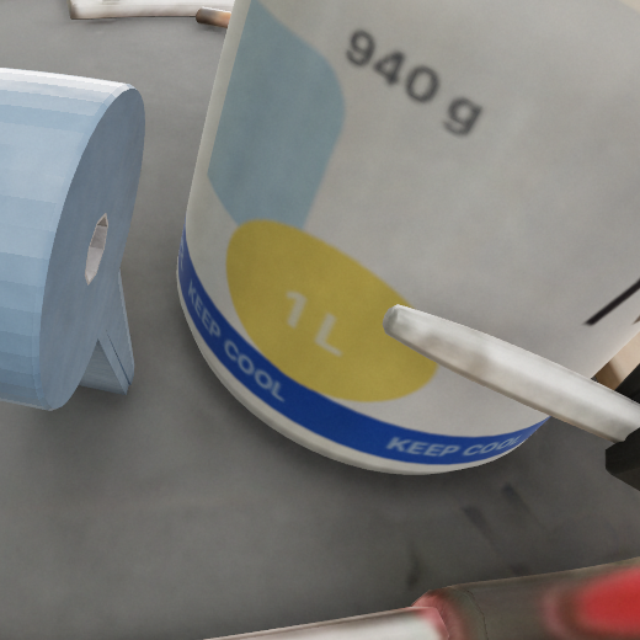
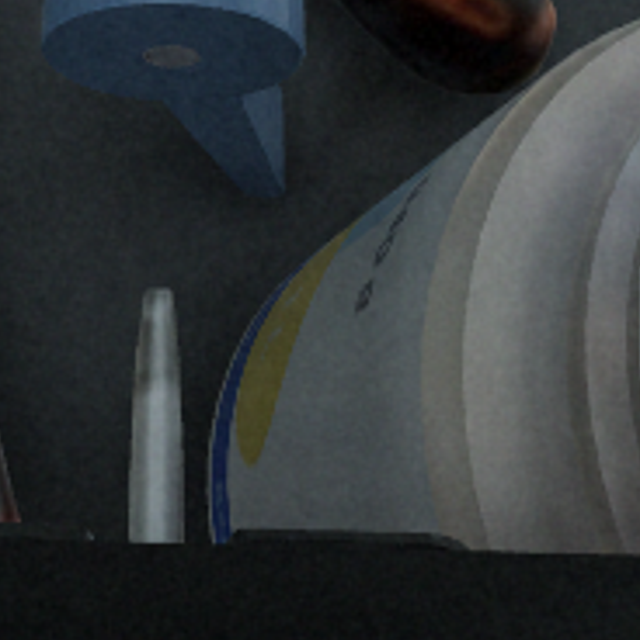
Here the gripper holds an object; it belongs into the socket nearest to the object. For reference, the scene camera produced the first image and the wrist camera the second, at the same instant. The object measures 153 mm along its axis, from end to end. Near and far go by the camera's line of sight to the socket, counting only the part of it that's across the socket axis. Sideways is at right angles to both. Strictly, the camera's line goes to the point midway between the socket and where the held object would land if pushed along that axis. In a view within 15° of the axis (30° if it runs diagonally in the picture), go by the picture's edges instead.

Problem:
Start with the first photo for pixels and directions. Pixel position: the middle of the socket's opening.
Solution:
(96, 248)

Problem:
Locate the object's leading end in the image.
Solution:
(387, 317)

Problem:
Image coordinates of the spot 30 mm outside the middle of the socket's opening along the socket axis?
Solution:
(346, 309)

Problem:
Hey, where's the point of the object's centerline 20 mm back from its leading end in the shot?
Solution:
(521, 376)

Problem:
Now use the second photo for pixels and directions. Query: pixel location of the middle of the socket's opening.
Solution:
(171, 56)

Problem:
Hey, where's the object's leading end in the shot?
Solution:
(158, 287)

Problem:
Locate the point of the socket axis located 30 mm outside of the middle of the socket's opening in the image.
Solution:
(165, 257)

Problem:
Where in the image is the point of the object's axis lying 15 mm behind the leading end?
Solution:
(157, 404)

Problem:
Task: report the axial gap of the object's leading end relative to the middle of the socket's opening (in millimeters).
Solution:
34.6

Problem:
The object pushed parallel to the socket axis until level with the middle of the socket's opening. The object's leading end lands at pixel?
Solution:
(166, 51)

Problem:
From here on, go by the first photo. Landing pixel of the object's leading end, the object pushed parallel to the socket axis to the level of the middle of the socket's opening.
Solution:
(94, 243)

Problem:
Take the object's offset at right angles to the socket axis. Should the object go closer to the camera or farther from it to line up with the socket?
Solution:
Farther

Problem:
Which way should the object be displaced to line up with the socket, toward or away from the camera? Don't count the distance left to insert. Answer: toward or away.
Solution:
away

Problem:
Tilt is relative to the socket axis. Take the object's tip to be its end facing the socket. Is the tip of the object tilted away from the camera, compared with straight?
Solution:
No

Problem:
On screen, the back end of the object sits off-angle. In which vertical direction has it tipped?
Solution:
Down

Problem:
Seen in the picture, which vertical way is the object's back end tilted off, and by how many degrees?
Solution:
Down, 5°

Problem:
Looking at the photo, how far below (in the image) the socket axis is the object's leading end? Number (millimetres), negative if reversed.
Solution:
-0.5
